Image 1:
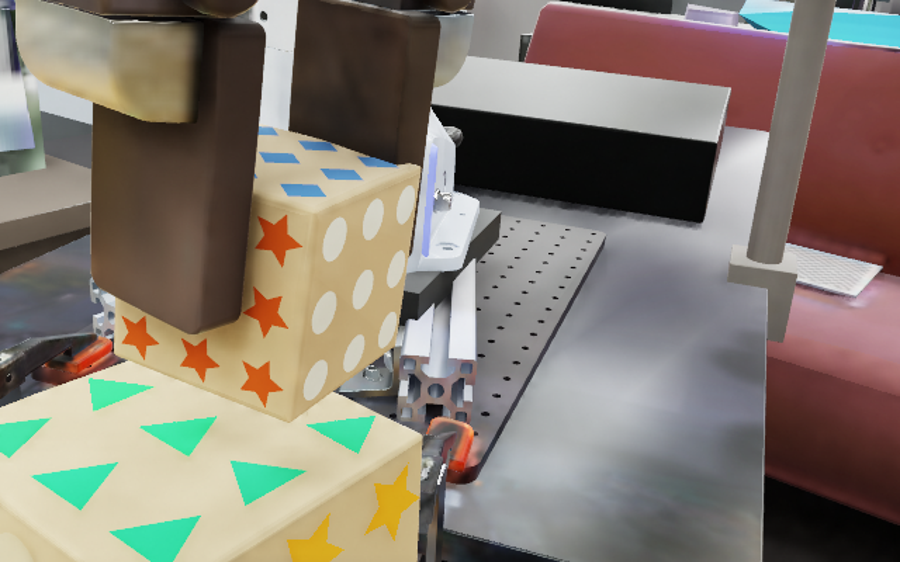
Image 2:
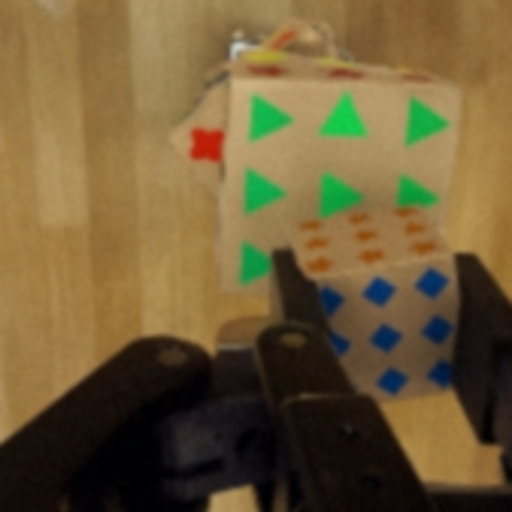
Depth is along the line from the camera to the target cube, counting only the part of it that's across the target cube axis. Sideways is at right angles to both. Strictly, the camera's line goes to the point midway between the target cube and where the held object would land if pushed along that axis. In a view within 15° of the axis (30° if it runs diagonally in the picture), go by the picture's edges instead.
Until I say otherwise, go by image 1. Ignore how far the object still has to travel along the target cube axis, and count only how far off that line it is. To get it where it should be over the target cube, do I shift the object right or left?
left
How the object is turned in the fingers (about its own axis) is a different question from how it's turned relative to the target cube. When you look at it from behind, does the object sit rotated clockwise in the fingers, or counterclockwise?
counterclockwise
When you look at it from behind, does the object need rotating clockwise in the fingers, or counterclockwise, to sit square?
clockwise
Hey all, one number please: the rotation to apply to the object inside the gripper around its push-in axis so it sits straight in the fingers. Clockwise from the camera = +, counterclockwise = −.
11.0°
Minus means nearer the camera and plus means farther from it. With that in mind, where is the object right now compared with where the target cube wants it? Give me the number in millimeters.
-7.1 mm
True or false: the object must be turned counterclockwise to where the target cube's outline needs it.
False
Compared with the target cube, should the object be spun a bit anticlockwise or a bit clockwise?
clockwise
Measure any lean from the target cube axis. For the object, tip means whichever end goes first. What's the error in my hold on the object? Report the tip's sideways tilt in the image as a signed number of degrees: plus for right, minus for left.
-4.0°
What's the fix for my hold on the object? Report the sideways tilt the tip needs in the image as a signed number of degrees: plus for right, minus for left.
4.0°
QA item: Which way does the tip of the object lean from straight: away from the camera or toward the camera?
The tip leans 1.8° away from the camera.
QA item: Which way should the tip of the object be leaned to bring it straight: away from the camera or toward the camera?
The tip should be leaned 1.8° toward the camera.
